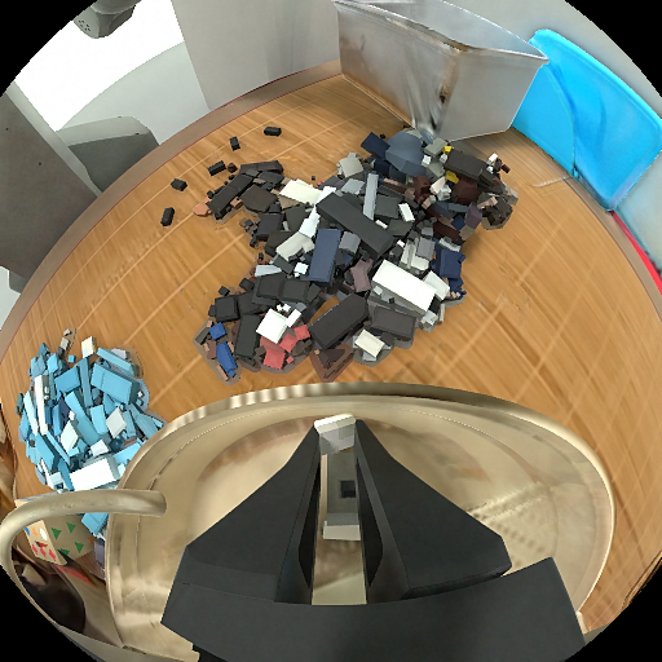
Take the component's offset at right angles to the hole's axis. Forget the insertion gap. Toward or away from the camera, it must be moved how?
Toward the camera
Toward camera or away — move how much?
2 mm toward the camera.
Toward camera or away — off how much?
2 mm away from the camera.
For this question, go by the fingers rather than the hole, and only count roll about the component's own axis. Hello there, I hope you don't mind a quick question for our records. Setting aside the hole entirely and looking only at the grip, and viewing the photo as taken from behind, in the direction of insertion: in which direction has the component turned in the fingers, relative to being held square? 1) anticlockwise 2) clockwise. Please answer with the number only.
1
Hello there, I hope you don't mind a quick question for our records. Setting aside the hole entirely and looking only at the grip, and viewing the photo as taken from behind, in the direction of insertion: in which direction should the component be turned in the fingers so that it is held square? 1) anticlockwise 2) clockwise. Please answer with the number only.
2
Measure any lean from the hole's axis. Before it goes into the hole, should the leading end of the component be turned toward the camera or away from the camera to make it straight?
toward
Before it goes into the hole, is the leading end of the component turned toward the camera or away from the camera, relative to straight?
away
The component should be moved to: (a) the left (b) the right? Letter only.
b
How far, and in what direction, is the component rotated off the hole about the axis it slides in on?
20 degrees counterclockwise
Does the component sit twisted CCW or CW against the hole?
It sits twisted 20° CCW.
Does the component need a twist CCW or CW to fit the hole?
It needs a 20° twist CW.
